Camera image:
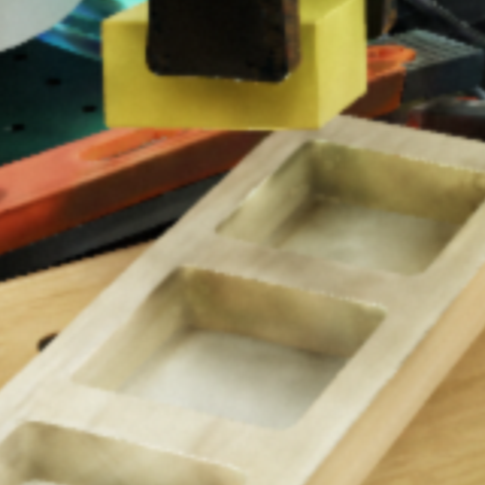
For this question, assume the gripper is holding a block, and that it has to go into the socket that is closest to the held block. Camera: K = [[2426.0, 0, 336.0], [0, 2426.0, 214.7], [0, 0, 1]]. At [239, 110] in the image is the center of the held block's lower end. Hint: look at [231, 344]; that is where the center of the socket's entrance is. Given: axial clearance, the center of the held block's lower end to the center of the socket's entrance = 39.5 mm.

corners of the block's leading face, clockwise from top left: [104, 129], [166, 91], [368, 92], [320, 131]
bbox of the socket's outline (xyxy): [61, 265, 393, 432]
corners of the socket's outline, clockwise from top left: [61, 381], [179, 265], [393, 308], [290, 432]
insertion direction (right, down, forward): [0.02, 0.89, 0.46]
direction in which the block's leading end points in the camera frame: [0.04, 0.97, 0.24]
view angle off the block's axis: 78.8°
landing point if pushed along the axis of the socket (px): [249, 340]
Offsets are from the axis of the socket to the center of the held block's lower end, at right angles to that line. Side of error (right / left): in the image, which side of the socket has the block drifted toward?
Right
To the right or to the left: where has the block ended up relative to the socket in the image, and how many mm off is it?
To the right, 3 mm
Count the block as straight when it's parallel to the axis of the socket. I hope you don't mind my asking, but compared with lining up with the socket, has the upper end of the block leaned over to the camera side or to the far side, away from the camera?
Far side
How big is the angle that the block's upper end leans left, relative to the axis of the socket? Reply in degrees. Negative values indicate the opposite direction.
0.6
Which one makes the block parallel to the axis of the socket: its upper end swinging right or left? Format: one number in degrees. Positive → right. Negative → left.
0.6
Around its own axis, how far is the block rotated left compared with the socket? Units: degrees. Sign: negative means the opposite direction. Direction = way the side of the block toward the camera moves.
-9.6
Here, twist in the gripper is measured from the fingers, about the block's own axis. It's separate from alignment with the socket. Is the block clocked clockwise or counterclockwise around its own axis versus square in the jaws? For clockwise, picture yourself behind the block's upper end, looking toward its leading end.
counterclockwise
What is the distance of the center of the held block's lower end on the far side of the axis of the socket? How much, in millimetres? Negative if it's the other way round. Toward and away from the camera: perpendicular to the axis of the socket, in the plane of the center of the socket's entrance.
1
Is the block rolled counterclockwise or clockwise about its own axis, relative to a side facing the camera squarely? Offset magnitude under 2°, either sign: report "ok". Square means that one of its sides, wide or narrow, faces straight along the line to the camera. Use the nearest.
clockwise
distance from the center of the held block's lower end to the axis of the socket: 3 mm
